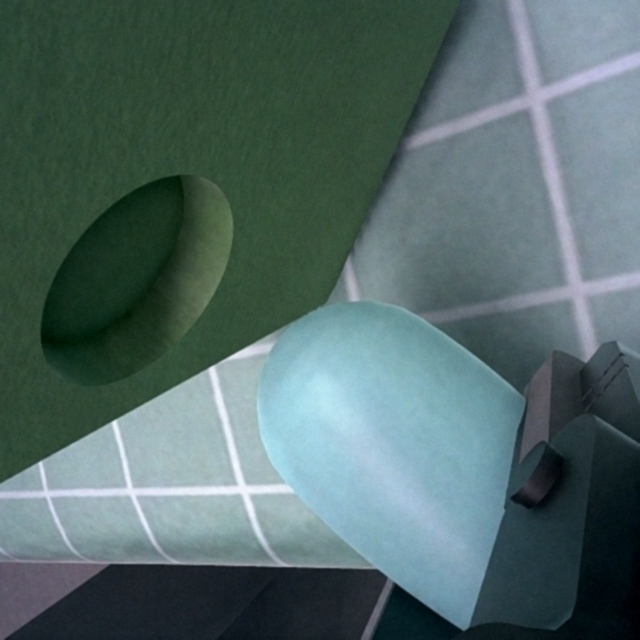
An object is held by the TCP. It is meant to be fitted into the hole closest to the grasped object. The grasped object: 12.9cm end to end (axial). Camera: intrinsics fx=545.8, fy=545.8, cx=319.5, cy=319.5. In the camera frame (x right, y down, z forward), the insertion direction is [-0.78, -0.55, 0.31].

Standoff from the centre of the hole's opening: 13.0 mm
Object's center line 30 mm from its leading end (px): (434, 468)
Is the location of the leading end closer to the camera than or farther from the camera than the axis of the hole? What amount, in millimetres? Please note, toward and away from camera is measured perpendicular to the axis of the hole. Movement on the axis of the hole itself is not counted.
Farther, 19.0 mm
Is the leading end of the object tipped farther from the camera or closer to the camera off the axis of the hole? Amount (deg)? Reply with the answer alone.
Farther, 1°
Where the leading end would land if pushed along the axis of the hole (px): (226, 297)
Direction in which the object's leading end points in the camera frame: [-0.73, -0.59, 0.33]
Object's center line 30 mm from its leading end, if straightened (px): (442, 458)
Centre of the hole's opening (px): (150, 287)
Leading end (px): (284, 340)
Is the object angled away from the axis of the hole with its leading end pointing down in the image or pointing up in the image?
Up
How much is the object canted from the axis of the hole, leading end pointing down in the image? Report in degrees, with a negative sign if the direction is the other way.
-4
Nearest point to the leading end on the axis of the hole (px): (220, 341)
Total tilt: 4°
